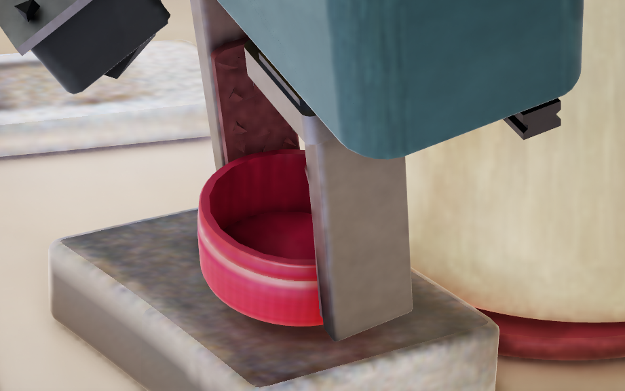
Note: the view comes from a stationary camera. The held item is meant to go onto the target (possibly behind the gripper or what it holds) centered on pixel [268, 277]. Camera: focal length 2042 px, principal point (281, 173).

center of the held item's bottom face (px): (293, 271)
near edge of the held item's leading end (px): (290, 329)
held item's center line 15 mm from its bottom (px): (298, 213)
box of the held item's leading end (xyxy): [201, 216, 385, 330]
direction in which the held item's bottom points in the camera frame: [-0.07, 0.82, 0.57]
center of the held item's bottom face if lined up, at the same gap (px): (269, 248)
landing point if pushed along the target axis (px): (292, 301)
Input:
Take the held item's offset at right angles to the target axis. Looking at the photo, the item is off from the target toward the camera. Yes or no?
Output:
Yes
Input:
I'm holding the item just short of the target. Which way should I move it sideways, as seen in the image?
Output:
Left.
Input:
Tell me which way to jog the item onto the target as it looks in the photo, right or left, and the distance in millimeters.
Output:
Left, 5 millimeters
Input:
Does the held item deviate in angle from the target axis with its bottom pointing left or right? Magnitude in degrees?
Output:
left, 2°
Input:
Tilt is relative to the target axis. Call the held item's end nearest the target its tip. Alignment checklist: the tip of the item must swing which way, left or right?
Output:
right
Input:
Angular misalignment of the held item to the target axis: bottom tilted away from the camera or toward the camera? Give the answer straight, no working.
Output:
away
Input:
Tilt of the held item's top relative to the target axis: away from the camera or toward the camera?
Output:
toward
